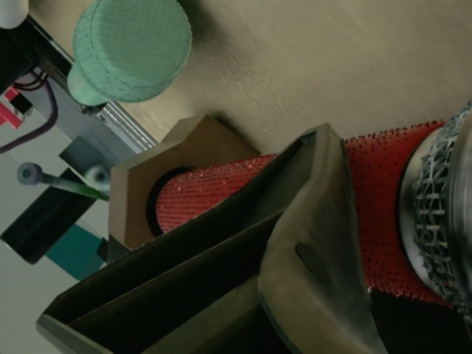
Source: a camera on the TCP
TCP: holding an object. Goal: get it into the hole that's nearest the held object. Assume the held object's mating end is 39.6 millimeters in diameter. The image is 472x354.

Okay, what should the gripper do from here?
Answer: Tilt the object's tail end 5° toward the bottom of the picture, pivoting on its leading end. Then slide it straight in.
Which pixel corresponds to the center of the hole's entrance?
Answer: (188, 209)
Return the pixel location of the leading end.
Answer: (191, 209)
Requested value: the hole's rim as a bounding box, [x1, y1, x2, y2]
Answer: [145, 166, 229, 252]
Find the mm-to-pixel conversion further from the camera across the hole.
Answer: 1.8
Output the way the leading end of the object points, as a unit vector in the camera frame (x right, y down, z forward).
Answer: [-0.38, 0.05, 0.92]
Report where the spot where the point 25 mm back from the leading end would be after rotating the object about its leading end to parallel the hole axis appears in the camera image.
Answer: (207, 214)
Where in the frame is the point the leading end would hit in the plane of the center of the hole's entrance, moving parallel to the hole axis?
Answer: (190, 208)
